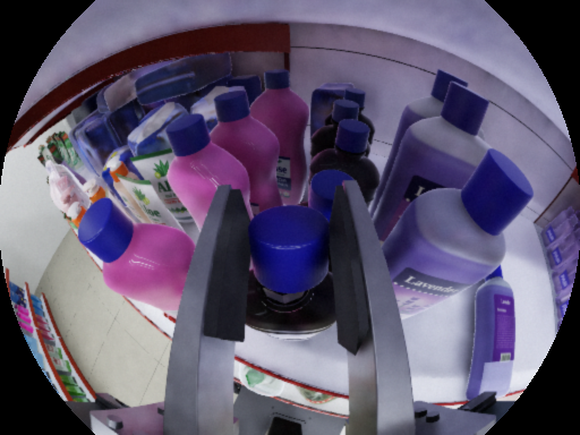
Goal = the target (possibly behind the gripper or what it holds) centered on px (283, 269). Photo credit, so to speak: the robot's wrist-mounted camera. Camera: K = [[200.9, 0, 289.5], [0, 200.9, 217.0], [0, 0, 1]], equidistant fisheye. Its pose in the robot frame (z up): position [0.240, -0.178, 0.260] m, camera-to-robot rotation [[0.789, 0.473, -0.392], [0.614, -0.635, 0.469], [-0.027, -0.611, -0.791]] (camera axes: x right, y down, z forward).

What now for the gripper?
Swing the held cap's rear end 23° to the near side, pivoting on its lower end. Shift the held cap 3 mm left and 2 mm to the far side. Then slide it straight on.
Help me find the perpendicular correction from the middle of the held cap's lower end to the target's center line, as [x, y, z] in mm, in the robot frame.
[-3.9, -0.5, 0.0]
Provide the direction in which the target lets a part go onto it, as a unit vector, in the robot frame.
[0.00, 0.00, -1.00]
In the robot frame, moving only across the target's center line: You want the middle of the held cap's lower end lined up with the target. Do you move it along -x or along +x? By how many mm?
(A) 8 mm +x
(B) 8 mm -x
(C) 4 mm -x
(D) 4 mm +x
C
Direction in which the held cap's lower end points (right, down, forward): [0.04, 0.87, 0.49]
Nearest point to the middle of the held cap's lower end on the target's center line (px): (282,260)
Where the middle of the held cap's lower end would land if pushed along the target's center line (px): (291,273)
